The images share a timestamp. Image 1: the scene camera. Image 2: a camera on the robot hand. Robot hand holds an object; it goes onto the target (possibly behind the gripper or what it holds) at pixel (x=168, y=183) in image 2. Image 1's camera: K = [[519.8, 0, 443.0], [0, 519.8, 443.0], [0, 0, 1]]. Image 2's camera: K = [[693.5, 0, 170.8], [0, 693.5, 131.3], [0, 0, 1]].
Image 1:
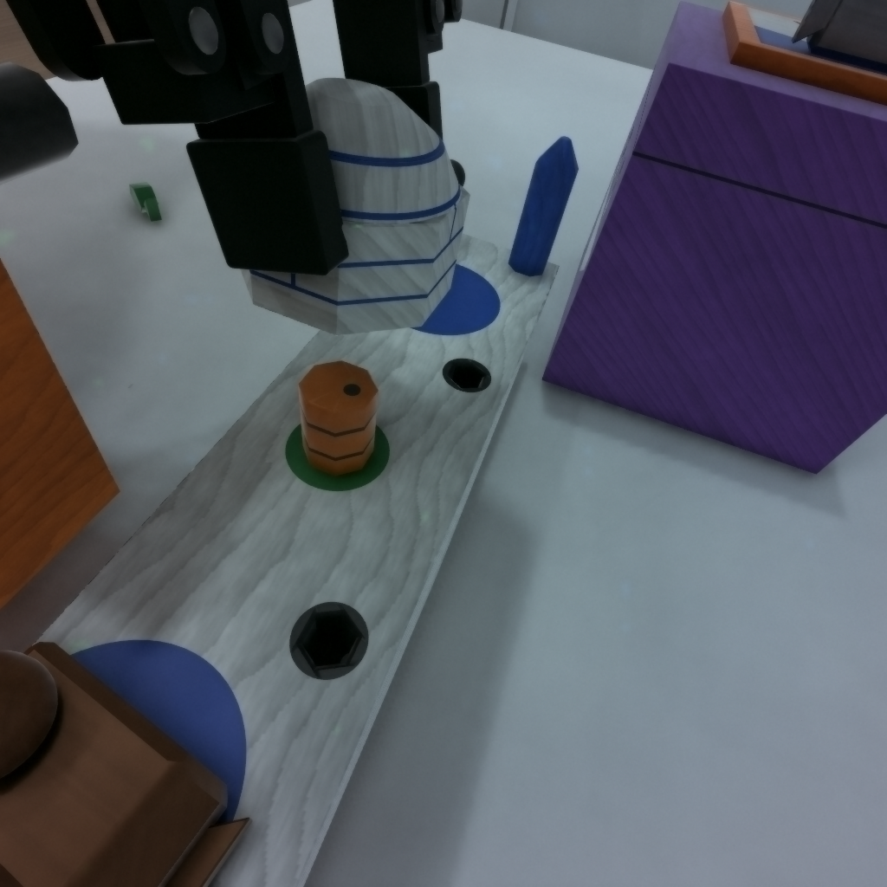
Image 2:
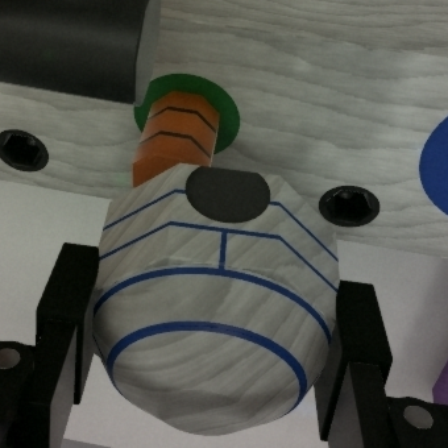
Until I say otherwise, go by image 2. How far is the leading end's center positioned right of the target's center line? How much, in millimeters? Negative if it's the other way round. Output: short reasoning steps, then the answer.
Leading end at [217, 245], target at [168, 183]
Gap along the axis ≈ 17.3 mm
Pushed straight on, it lands at [229, 177]
Its miss has a component of 58.2 px right
Scale that way ≈ 5.09 px/mm
Offset = 58.2 / 5.09 = 11.4 mm
So: 11.4
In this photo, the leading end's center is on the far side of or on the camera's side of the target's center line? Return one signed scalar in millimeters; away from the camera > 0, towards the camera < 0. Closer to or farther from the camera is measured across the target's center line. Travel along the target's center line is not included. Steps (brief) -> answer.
Image 2: leading end at [217, 245], target at [168, 183]
Image 1: leading end at [346, 275], target at [339, 384]
Let g be the gap along the axis, d the offset away from image 2's camera, and s the offset to the right in image 2
s ≈ 11.4 mm
In image 2 it looks 8.1 mm out along the axis: 0.72 g + 0.7 d - 0.04 s = 8.1
In image 1 it looks 21.2 mm out along the axis: 0.72 g - 0.37 d + 0.59 s = 21.2
Solving: g = 17.3 mm, d = -5.5 mm
So: -5.5
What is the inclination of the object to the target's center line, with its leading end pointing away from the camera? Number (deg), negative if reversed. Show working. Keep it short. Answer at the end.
Leading end at [217, 245]
30 mm back along its center line: [202, 408]
If it were straight, that would be at [188, 405]
The difference has a component of 0.3 px away from the camera
At about 3.52 px/mm, that's 0.3 / 3.52 = 0.1 mm
Its rear end leans asin(0.1 / 30) = 0° that way
So: 0
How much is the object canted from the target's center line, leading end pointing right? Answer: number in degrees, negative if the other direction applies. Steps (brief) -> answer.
Leading end at [217, 245]
30 mm back along its center line: [202, 408]
If it were straight, that would be at [188, 405]
The difference has a component of 14.2 px right
At about 7.05 px/mm, that's 14.2 / 7.05 = 2.0 mm
Its rear end leans asin(2.0 / 30) = 4° that way, so its leading end points left
So: -4
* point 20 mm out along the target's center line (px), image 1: [338, 301]
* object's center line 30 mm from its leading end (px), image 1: [356, 97]
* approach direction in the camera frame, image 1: [-0.15, 0.64, 0.75]
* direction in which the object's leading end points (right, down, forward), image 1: [-0.18, 0.68, 0.71]
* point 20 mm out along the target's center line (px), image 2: [147, 261]
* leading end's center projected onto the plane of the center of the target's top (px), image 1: [345, 344]
